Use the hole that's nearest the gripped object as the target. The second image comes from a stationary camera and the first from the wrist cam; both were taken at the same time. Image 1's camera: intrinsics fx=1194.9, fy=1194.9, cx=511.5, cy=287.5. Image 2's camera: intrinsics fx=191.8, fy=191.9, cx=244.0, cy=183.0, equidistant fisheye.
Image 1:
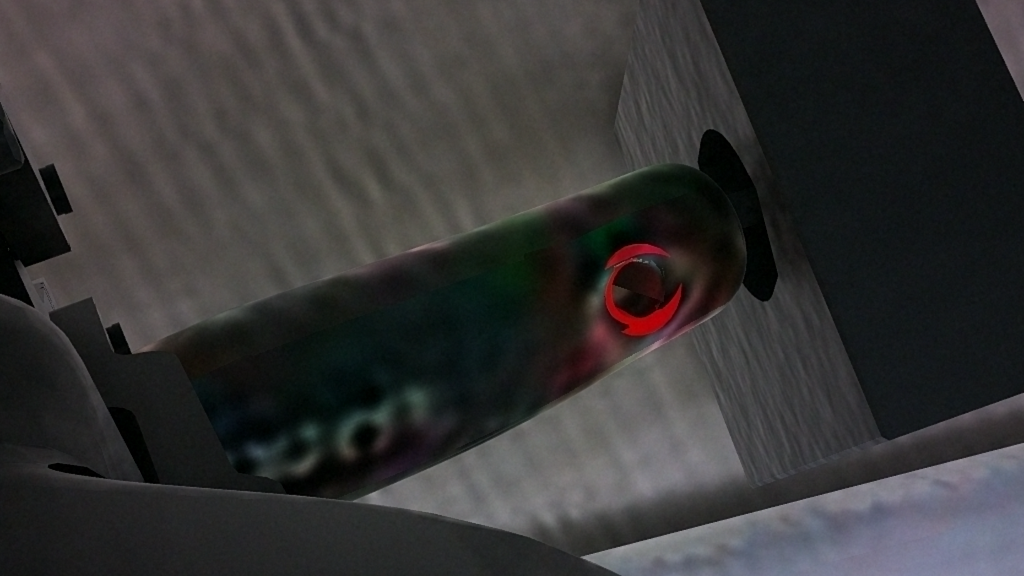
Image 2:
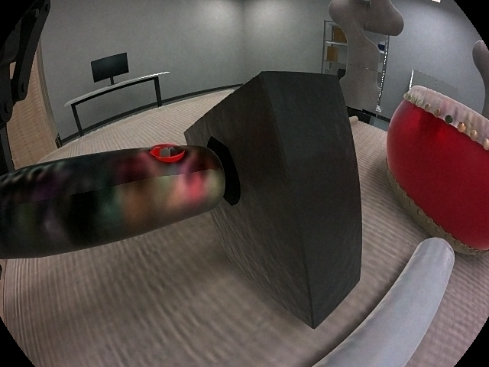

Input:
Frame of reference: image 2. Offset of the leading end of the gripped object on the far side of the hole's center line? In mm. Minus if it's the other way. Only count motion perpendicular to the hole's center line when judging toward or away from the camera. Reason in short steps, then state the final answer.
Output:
Image 2: leading end at (216, 173), hole at (221, 172)
Image 1: leading end at (720, 220), hole at (735, 215)
Let g be the gap along the axis, d the offset away from image 2's camera, and s the offset downward in image 2
s ≈ -0.1 mm
In image 2 it looks 2.3 mm out along the axis: 0.93 g + 0.37 d = 2.3
In image 1 it looks 0.1 mm across the axis (down is positive): -0.93 d + 0.36 s = 0.1
Solving: g = 2.5 mm, d = -0.1 mm
Answer: -0.1
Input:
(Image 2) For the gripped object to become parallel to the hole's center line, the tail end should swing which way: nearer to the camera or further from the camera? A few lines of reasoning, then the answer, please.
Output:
If it were straight, the gripped object would be seen about 70° from end-on
It's seen about 62° from end-on
Its tail end leans 70 - 62 = 8° nearer to the camera, so its leading end points further from the camera
Answer: Further
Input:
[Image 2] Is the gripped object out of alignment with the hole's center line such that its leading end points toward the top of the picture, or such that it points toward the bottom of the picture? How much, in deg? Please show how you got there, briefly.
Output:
Leading end at (216, 173)
50 mm back along its center line: (91, 205)
If it were straight, that would be at (101, 220)
The difference has a component of 16.5 px toward the top of the picture
At about 2.85 px/mm, that's 16.5 / 2.85 = 5.8 mm
Its tail end leans asin(5.8 / 50) = 7° that way, so its leading end points toward the bottom of the picture
Answer: 7° down
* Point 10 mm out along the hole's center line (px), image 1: (675, 235)
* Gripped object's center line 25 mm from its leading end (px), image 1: (580, 285)
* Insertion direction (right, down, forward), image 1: [0.95, -0.32, 0.07]
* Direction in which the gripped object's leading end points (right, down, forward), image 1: [0.89, -0.40, 0.22]
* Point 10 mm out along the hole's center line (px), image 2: (199, 180)
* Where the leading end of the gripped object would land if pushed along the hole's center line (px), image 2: (221, 171)
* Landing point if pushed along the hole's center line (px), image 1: (735, 215)
